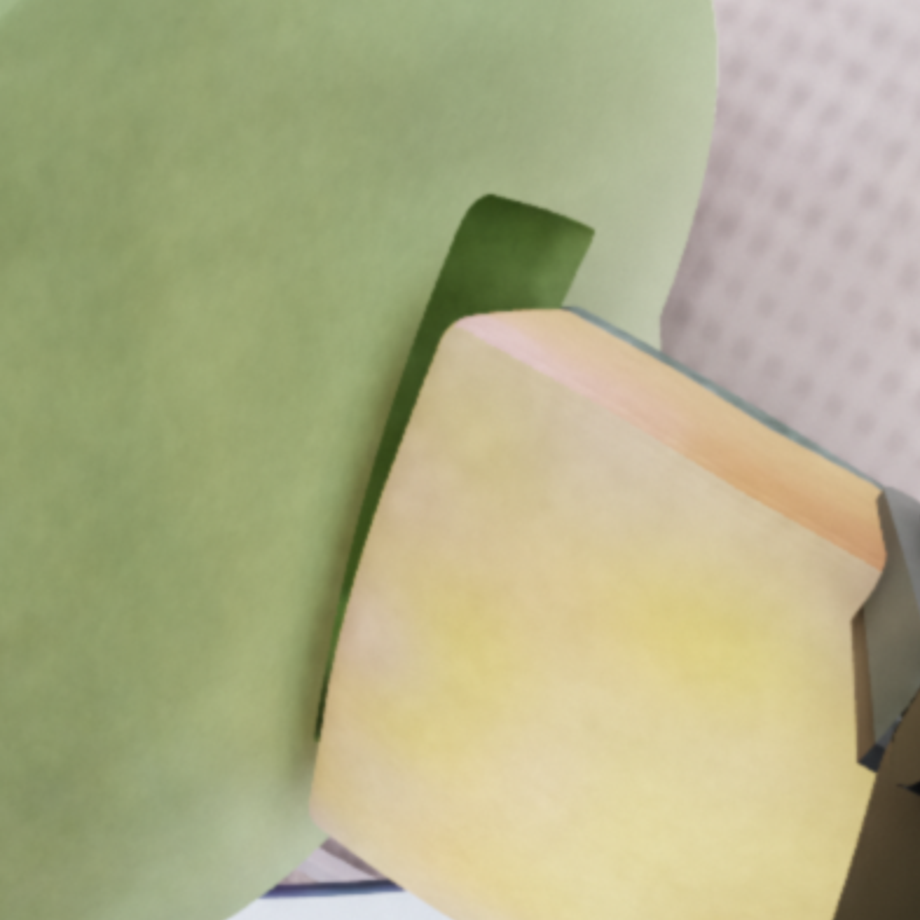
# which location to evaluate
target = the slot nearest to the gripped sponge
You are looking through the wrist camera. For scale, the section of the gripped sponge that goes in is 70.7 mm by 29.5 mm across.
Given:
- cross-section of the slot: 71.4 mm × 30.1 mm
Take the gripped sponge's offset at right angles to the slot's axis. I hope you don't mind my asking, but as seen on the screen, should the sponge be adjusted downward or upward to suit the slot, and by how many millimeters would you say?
Upward, 10.4 mm

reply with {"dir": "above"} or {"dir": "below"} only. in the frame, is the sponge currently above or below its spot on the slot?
{"dir": "below"}

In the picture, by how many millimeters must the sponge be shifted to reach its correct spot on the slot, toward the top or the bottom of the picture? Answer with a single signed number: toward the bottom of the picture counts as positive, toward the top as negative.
-10.4 mm

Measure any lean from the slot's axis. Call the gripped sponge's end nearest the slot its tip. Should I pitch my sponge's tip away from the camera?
Yes.
